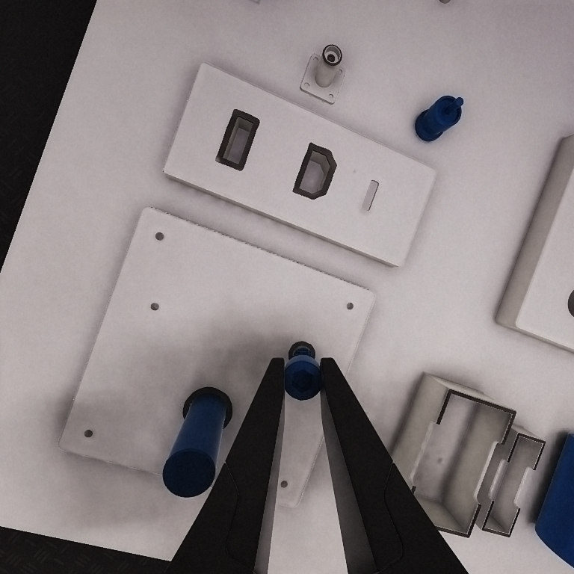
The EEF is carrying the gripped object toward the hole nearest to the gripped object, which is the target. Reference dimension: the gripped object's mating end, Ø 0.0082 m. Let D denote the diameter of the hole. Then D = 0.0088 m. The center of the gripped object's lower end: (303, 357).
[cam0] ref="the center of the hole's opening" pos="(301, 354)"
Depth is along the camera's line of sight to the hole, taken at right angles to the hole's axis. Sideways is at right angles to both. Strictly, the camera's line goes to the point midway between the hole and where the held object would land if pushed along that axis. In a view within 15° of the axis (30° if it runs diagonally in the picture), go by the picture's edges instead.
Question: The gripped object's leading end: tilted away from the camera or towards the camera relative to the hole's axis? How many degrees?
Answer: 8° away
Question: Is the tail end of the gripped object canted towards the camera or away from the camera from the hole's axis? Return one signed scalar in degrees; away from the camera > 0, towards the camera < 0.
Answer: -8
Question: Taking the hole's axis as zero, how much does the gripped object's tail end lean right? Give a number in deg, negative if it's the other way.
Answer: -8
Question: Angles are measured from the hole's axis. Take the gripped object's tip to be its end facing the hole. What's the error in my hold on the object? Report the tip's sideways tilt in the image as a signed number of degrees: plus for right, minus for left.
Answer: 8°
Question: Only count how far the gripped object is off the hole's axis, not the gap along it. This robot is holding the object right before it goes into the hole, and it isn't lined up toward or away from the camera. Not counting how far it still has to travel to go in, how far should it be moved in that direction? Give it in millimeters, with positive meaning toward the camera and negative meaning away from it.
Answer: -3.5 mm
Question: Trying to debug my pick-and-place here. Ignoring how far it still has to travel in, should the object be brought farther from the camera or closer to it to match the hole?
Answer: Farther
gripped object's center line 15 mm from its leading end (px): (302, 368)
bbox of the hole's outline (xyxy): [292, 345, 311, 364]
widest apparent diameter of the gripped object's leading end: 20 px
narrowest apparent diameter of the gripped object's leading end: 19 px
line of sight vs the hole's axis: 20°
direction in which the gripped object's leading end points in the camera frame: [0.06, -0.02, 1.00]
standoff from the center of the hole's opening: 12.9 mm
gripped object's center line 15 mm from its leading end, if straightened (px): (310, 369)
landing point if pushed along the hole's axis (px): (297, 349)
